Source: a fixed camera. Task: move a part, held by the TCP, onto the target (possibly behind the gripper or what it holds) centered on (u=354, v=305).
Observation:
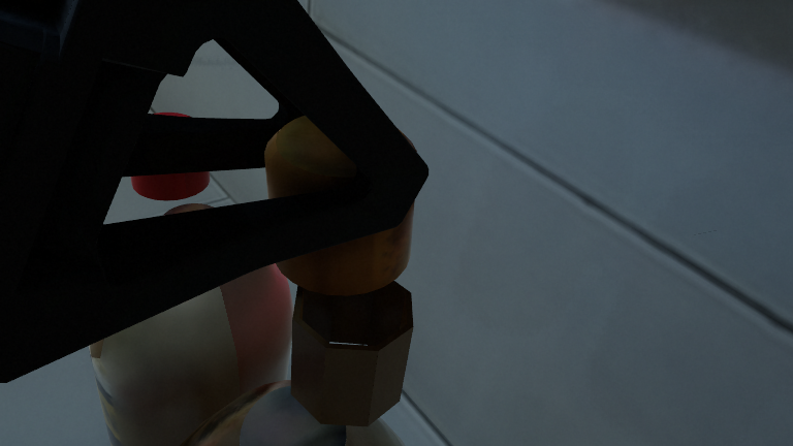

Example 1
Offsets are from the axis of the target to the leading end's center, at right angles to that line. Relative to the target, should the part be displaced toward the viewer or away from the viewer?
Toward the viewer
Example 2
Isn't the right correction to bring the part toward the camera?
Yes
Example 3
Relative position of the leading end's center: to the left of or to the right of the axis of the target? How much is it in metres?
0.004 m left
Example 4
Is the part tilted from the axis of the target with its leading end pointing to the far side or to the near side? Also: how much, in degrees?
1° to the far side
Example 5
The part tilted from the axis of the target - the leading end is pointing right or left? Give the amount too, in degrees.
2° right
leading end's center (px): (342, 247)
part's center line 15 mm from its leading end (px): (343, 196)
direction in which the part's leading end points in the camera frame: [-0.07, 0.80, 0.60]
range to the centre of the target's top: 14.1 cm
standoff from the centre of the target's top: 0.004 m
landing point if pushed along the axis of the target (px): (341, 260)
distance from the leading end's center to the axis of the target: 0.016 m
